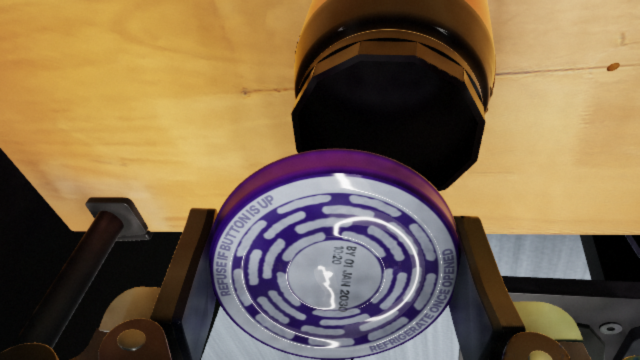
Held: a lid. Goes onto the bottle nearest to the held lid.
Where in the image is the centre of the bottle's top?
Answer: (384, 137)
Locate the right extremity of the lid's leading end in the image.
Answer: (454, 262)
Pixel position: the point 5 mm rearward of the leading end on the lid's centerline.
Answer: (334, 267)
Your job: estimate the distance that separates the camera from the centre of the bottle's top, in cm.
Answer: 15.1 cm
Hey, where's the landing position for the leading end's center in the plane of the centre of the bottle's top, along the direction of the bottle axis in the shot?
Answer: (351, 158)
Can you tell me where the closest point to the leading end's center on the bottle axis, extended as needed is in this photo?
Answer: (373, 236)
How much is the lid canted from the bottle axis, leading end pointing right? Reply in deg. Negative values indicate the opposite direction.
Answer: -9
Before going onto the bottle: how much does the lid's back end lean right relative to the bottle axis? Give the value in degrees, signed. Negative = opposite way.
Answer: 9
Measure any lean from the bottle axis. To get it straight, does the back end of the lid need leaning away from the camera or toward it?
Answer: Away from the camera
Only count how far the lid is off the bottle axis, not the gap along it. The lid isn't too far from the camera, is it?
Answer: Yes, it is.
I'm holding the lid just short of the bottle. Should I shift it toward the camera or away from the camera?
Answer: I should shift it toward the camera.
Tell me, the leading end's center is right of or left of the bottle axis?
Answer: left
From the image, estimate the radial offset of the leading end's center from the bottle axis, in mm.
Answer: 14
